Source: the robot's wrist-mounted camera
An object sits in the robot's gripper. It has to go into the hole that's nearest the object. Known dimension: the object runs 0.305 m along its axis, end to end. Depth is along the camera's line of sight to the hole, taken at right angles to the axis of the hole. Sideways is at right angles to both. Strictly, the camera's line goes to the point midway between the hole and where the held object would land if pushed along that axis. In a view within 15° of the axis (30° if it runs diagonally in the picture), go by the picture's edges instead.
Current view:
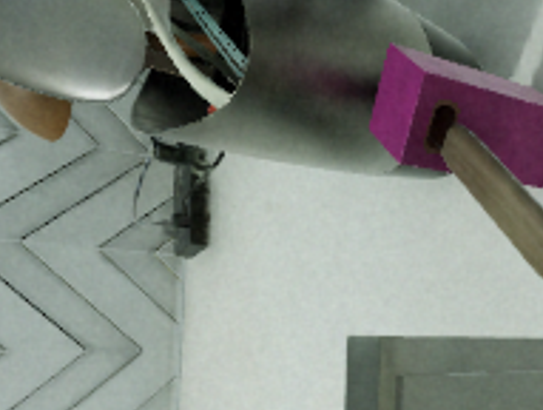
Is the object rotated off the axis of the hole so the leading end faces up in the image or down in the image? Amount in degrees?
Up, 3 deg

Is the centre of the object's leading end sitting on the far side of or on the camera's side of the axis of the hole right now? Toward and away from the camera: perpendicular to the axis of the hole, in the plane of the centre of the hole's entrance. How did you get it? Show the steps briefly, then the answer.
Leading end at [450, 138], hole at [441, 127]
Gap along the axis ≈ 3.8 mm
Pushed straight in, it lands at [447, 135]
Its miss has a component of 9.6 px away from the camera
Scale that way ≈ 2.03 px/mm
Offset = 9.6 / 2.03 = 4.7 mm
Final answer: Far side

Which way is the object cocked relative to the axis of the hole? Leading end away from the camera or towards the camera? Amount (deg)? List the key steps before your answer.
If it were straight, the object would be seen about 33° from end-on
It's seen about 37° from end-on
Its back end leans 37 - 33 = 4° away from the camera, so its leading end points towards the camera
Final answer: Towards, 4 deg

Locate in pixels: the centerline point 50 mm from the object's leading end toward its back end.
[505, 198]

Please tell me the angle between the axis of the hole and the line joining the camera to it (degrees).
32 deg

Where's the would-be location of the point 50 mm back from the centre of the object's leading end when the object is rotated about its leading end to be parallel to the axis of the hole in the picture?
[504, 189]

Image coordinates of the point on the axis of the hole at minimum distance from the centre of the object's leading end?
[444, 131]
